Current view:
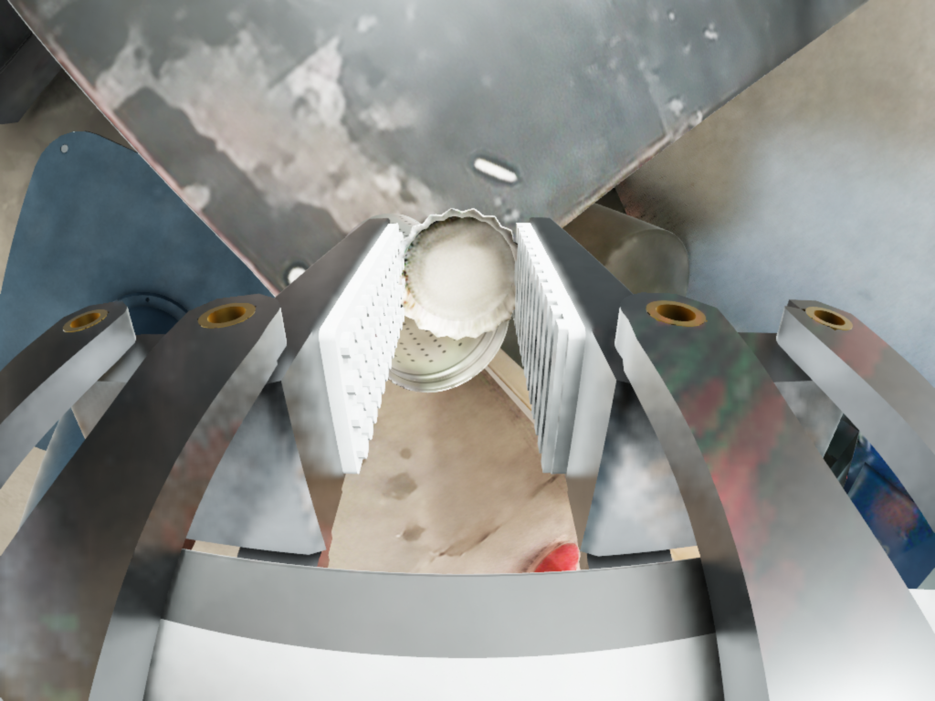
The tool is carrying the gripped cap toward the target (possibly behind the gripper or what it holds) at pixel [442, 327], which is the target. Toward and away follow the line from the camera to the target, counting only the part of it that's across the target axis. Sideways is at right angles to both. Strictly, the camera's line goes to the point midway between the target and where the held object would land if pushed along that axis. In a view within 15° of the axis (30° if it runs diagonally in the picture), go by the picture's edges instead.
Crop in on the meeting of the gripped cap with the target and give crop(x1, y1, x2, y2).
crop(260, 0, 750, 490)
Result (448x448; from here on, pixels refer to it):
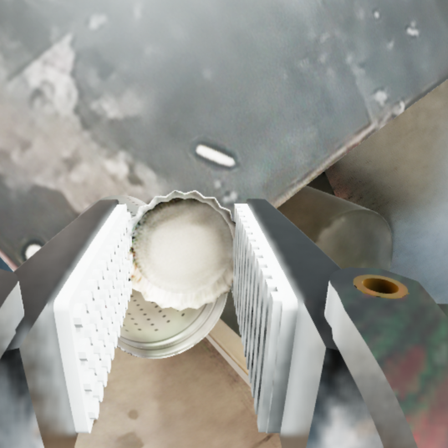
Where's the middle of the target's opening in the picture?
(167, 299)
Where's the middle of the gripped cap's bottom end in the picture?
(182, 245)
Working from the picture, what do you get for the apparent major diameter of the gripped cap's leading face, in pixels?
105
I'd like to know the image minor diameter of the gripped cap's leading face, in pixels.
99
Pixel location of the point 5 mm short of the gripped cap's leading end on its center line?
(182, 252)
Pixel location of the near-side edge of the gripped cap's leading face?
(148, 204)
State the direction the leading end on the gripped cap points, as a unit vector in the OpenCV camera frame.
[0.00, -0.49, 0.87]
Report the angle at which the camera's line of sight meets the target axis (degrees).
34
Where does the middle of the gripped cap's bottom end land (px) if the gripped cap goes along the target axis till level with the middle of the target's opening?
(170, 236)
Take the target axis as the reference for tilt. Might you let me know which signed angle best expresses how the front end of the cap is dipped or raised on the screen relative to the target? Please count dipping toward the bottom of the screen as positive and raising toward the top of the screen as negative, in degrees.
-18°
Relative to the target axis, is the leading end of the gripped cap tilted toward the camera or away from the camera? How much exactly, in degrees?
17 degrees away
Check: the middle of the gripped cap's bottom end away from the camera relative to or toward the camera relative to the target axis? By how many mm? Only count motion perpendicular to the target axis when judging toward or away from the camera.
12.8 mm toward
